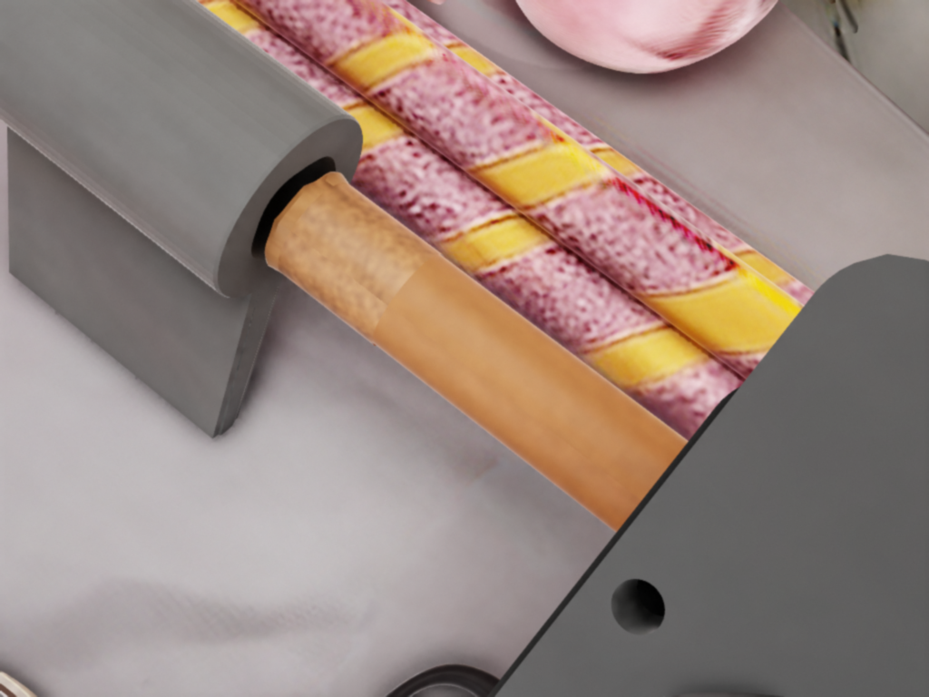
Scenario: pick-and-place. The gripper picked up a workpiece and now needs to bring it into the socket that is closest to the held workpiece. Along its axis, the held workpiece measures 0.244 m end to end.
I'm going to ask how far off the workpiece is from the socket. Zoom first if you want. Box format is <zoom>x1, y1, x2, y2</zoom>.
<zoom>130, 0, 620, 490</zoom>
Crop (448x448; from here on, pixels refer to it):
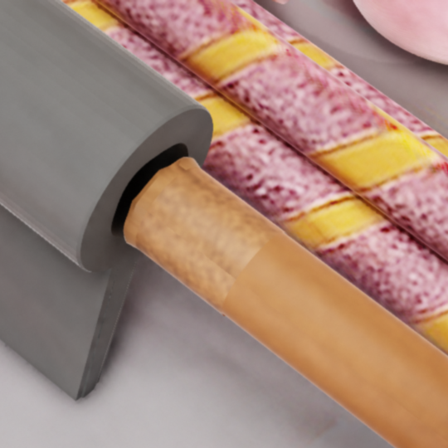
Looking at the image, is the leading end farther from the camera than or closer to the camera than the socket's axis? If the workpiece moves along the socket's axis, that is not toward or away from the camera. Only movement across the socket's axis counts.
Farther
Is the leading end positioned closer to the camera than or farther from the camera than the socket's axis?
Farther
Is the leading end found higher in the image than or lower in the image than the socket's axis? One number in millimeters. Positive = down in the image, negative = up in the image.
0
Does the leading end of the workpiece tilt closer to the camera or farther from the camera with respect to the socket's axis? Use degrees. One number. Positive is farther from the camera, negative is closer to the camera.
1
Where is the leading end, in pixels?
x=155, y=197
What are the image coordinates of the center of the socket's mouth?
x=149, y=192
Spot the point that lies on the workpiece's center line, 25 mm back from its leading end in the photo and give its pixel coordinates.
x=264, y=281
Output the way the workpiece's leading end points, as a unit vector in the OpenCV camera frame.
[-0.78, -0.60, 0.17]
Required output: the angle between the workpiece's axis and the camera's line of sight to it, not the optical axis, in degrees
70
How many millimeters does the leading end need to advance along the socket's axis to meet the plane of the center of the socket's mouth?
1 mm
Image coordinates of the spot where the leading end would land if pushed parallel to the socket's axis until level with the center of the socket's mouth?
x=152, y=195
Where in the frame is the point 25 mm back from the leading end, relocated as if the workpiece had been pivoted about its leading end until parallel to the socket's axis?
x=265, y=282
